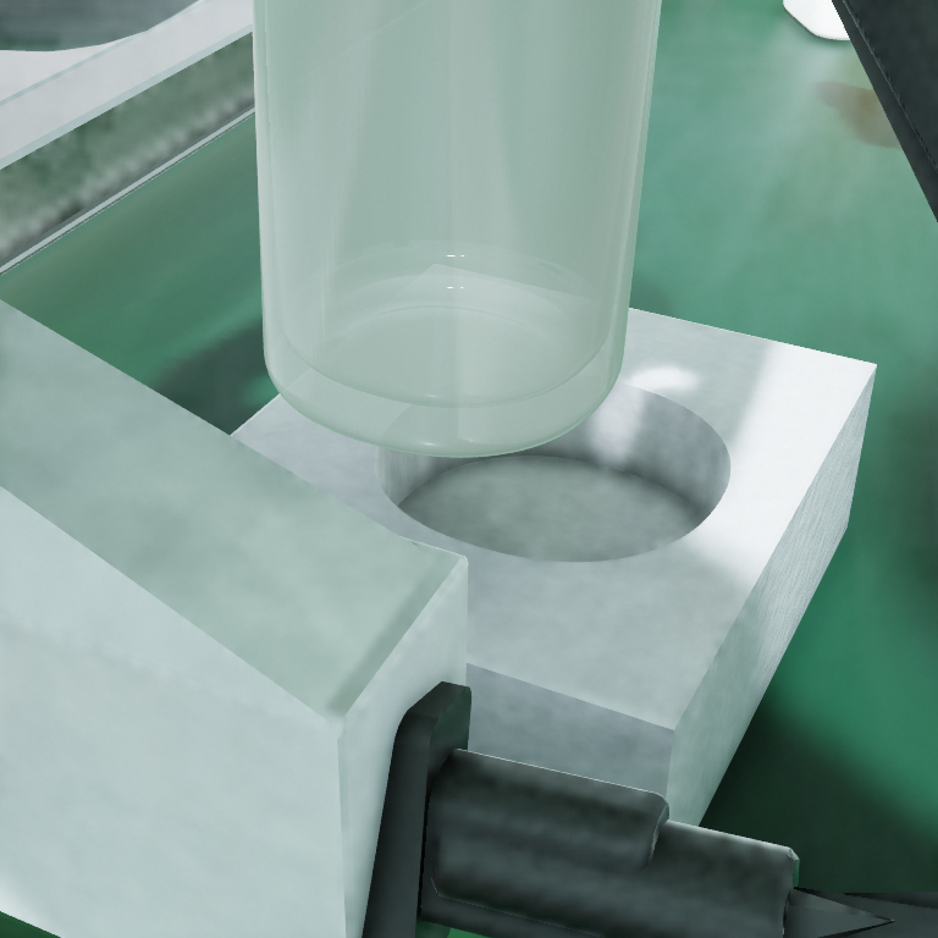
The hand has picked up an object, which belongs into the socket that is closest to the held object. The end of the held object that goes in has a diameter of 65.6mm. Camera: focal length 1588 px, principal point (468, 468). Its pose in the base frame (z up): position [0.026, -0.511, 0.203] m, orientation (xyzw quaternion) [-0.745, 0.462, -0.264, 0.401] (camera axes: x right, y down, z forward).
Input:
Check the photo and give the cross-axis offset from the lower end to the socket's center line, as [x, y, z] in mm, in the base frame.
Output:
[2.7, -22.0, 0.0]
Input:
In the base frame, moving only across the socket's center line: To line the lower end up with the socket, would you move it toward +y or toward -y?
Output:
-y
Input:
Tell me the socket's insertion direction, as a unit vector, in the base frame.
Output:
[0.00, 0.00, -1.00]
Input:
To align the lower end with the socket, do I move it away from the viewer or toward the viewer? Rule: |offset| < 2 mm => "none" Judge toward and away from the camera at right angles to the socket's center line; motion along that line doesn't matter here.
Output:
toward
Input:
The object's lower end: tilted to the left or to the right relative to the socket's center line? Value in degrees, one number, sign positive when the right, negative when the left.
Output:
-1
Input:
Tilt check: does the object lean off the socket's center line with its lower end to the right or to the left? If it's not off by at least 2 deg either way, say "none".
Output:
none
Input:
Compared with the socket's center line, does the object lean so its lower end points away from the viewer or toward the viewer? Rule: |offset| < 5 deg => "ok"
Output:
ok
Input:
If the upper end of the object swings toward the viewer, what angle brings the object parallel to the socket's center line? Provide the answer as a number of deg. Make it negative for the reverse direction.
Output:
-1
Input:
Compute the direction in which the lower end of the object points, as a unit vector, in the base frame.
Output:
[0.00, 0.02, -1.00]
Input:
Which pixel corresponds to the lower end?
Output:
(444, 369)
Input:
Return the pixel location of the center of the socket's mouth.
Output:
(553, 457)
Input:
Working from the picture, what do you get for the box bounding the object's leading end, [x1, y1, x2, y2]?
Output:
[272, 292, 614, 462]
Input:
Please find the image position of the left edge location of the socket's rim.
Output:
(374, 450)
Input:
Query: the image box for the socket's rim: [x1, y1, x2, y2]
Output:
[375, 371, 731, 561]
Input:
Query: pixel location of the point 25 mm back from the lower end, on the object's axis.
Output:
(448, 248)
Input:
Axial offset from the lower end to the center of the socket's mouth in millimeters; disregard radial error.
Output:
14.6 mm
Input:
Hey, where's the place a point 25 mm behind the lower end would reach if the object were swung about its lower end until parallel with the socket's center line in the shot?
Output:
(446, 248)
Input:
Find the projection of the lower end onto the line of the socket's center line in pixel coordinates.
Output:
(557, 390)
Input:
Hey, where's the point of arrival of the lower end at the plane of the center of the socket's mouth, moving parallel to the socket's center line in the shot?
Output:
(443, 435)
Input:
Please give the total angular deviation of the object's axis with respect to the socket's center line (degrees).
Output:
1 deg
